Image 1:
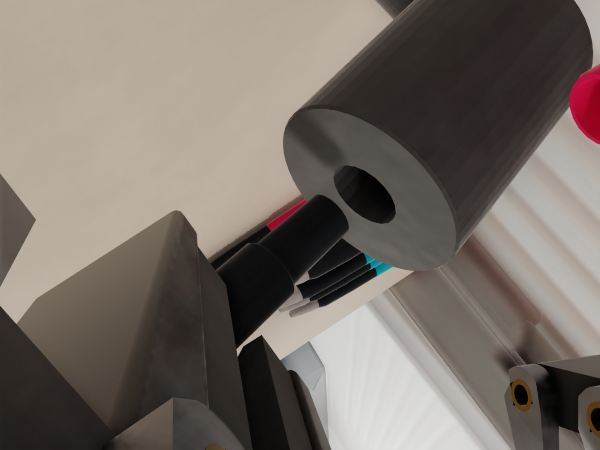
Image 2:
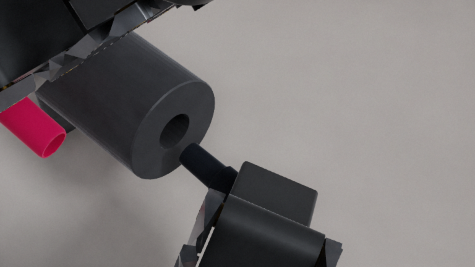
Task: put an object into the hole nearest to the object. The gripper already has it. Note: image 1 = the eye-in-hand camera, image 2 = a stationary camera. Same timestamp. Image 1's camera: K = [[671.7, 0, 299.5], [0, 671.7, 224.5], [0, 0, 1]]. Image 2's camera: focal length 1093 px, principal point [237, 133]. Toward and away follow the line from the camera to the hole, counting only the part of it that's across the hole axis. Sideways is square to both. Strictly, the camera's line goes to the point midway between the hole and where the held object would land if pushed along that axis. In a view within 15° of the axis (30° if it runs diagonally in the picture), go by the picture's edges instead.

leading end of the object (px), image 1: [329, 214]
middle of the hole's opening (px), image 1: [363, 195]
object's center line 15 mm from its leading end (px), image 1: [264, 273]
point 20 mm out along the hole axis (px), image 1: [289, 277]
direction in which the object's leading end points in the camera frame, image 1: [0.68, -0.60, 0.43]
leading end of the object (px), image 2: [188, 153]
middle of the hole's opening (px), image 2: [174, 131]
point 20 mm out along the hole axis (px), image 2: [220, 165]
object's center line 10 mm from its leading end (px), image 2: [211, 172]
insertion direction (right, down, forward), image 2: [-0.72, -0.52, 0.47]
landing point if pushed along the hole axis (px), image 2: [170, 139]
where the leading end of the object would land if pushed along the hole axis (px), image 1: [359, 182]
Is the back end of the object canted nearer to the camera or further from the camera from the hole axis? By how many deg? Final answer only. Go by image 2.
further, 4°
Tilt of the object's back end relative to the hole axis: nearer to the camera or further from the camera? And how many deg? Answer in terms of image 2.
further, 4°
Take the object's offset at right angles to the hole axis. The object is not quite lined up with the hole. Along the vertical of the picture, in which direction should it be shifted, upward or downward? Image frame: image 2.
Upward
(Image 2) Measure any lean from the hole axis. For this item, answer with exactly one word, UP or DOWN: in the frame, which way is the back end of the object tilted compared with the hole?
DOWN
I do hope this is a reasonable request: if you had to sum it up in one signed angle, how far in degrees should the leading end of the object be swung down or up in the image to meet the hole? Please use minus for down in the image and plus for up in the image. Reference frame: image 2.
-3°
